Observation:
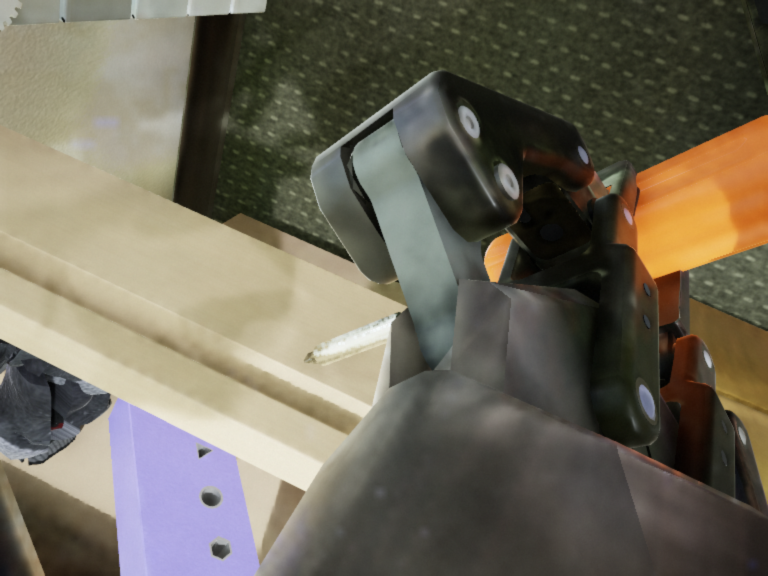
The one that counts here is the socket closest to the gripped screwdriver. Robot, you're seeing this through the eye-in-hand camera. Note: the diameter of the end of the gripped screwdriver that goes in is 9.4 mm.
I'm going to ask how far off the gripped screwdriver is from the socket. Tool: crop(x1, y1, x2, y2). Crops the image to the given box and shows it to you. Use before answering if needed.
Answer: crop(110, 270, 410, 570)
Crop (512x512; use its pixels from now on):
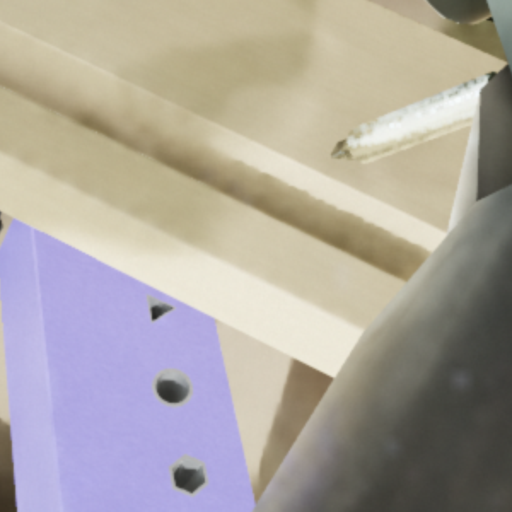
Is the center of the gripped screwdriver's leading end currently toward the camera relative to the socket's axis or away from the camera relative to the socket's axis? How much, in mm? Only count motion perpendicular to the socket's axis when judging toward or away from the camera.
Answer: Toward, 8.1 mm
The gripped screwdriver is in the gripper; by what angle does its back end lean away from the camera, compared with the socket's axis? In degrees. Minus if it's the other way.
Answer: -11
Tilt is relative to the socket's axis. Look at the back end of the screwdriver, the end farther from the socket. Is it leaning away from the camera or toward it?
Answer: Toward it
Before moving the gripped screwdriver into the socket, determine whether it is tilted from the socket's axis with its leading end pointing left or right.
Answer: Left
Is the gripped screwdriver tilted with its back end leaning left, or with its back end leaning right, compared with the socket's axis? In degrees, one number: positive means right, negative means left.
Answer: 22
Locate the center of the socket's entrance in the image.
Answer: [172, 387]
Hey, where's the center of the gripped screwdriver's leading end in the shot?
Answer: [331, 156]
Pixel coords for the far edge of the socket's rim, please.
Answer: [181, 374]
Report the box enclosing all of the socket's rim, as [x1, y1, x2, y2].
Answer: [156, 371, 189, 403]
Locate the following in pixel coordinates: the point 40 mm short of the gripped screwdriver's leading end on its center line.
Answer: [442, 112]
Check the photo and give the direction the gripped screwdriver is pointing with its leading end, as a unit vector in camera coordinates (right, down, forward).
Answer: [-0.72, 0.33, 0.61]
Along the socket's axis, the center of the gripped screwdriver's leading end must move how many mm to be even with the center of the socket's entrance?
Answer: 126.7 mm
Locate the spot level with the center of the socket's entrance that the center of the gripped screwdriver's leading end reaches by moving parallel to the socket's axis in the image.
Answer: [156, 403]
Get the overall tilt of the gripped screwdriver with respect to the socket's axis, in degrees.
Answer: 25°
